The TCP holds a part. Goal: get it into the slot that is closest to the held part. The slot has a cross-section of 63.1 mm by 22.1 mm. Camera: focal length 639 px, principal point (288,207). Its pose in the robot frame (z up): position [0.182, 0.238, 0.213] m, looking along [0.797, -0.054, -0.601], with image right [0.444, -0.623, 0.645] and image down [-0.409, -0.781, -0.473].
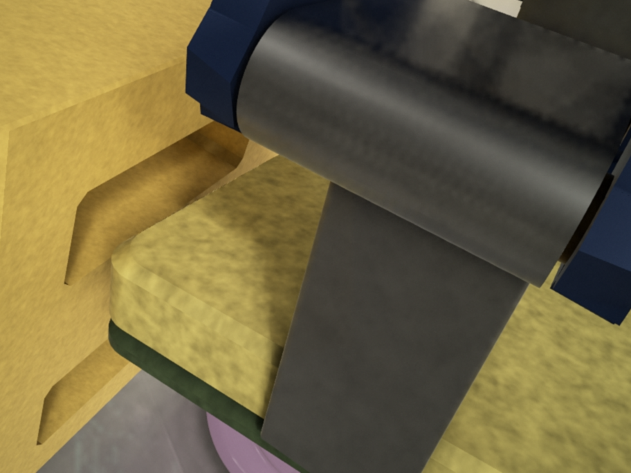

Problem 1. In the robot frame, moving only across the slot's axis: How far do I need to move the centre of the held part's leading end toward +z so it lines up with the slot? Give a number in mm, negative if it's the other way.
5.5
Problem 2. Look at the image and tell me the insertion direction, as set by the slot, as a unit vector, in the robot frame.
[0.00, 0.91, -0.42]
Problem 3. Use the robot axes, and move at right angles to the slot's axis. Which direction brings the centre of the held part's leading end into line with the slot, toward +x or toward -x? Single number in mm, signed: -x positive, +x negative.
-2.4
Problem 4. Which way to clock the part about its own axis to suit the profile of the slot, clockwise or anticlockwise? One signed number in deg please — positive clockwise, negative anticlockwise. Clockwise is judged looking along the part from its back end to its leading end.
-1
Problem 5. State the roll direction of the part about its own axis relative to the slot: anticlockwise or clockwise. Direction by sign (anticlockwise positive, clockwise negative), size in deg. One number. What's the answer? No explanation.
-1
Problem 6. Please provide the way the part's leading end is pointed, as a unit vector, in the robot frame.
[0.09, 0.81, -0.58]
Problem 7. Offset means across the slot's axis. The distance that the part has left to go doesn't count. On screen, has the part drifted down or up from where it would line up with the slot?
Down
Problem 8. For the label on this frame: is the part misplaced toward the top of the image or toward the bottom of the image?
Bottom
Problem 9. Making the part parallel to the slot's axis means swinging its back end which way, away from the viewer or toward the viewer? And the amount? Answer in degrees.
10° away
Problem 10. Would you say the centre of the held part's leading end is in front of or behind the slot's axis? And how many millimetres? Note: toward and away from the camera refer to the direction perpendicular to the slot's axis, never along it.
2.1 mm behind
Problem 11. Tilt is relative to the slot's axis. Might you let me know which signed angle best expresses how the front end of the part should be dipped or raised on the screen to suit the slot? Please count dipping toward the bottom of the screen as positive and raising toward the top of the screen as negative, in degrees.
-5°
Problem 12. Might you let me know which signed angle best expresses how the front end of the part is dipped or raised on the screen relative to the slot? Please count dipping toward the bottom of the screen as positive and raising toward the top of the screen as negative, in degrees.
+5°
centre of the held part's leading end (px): (204,228)
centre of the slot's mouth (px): (178,177)
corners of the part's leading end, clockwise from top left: (105,244), (283,146), (269,217), (101,334)
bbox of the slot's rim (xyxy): [62, 91, 266, 291]
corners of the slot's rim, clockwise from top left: (78,196), (266,91), (240,165), (62,291)
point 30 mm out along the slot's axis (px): (299,252)
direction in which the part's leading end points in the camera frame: [-0.84, -0.40, 0.37]
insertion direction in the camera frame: [-0.84, -0.51, 0.21]
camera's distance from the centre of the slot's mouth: 13.5 cm
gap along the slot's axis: 10.0 mm
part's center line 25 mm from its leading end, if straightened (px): (305,292)
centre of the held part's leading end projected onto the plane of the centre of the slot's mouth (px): (165,204)
